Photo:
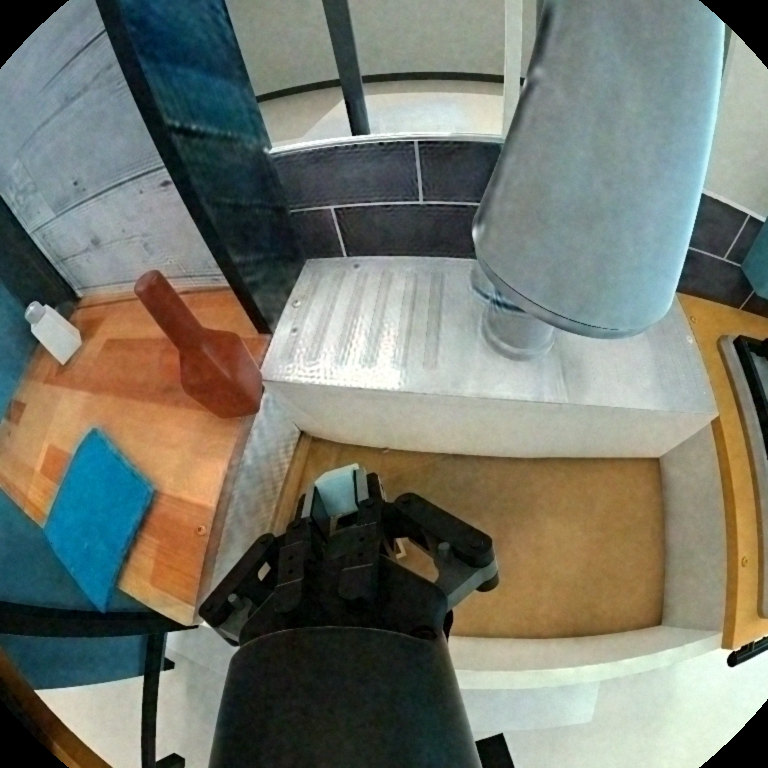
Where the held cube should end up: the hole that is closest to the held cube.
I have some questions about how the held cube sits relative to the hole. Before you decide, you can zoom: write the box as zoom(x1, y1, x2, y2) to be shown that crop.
zoom(310, 460, 410, 560)
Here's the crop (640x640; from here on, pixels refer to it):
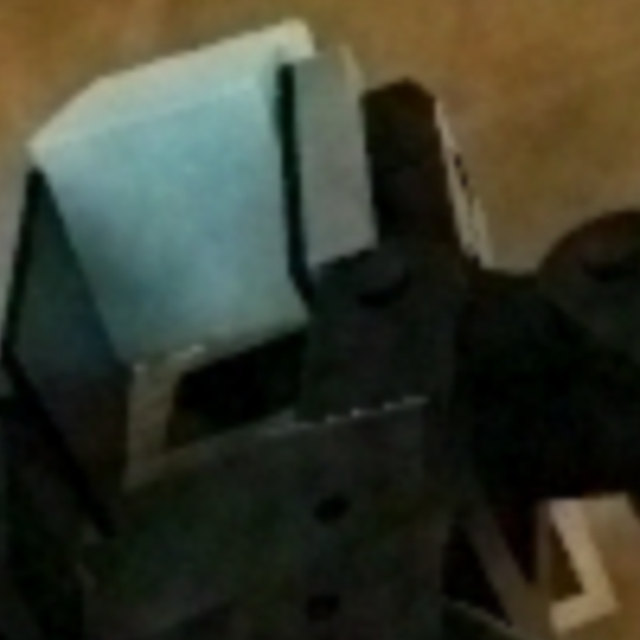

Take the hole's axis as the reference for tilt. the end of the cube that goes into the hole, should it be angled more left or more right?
right
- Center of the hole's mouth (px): [290, 368]
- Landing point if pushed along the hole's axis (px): [284, 371]
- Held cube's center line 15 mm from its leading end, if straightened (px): [193, 164]

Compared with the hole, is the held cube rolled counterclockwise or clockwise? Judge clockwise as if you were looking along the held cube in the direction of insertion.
Clockwise
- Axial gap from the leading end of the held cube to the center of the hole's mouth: 8.0 mm

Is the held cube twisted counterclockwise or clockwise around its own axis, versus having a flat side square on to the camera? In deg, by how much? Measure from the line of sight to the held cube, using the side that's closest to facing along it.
18.5° clockwise
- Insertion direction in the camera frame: [0.37, 0.93, -0.06]
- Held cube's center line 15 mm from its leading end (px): [200, 163]
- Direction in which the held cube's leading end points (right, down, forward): [0.33, 0.94, -0.04]

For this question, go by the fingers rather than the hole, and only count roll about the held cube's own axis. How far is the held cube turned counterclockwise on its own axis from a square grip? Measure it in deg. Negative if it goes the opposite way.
-6.0

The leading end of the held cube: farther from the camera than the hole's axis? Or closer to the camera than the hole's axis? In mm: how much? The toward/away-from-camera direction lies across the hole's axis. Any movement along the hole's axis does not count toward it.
Can't tell exactly from this view: somewhere between 5.0 mm closer and 6.0 mm farther. A closer look or another angle would help.
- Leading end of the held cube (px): [253, 300]
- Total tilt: 3.0°
